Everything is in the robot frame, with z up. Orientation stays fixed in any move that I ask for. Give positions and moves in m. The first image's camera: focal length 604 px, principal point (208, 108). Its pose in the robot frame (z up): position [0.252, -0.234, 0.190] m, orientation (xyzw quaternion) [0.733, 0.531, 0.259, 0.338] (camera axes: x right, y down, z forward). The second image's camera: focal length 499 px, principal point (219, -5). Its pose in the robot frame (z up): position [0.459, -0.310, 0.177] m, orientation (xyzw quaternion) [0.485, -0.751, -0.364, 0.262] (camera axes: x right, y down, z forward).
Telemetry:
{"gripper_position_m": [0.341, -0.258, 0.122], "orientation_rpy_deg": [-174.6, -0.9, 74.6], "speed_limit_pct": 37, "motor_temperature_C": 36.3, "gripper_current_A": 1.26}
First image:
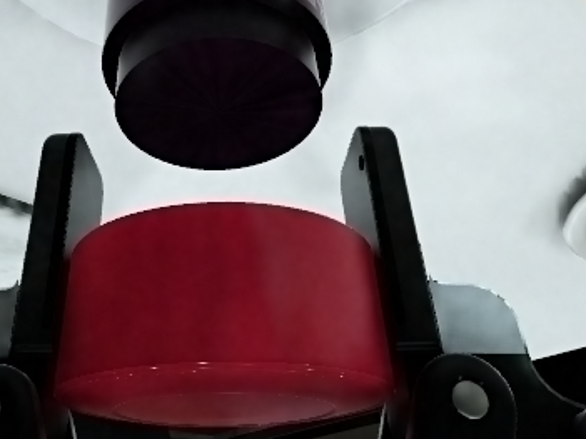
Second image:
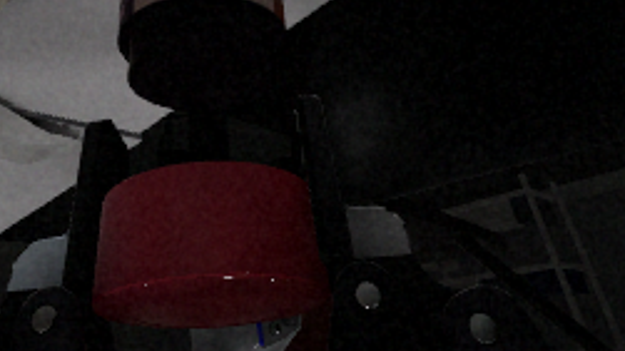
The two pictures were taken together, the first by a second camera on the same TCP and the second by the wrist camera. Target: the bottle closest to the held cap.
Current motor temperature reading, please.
36.3 C
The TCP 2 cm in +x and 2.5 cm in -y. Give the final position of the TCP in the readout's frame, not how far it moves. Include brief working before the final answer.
Now at [0.341, -0.258, 0.122]
Move by [0.020, -0.025, 0.000]
x: 0.341 + 0.020 = 0.361
y: -0.258 - 0.025 = -0.283
z: 0.122 + 0.000 = 0.122
Final answer: [0.361, -0.283, 0.122]
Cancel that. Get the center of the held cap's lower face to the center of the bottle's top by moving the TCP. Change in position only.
[0.000, 0.001, -0.033]
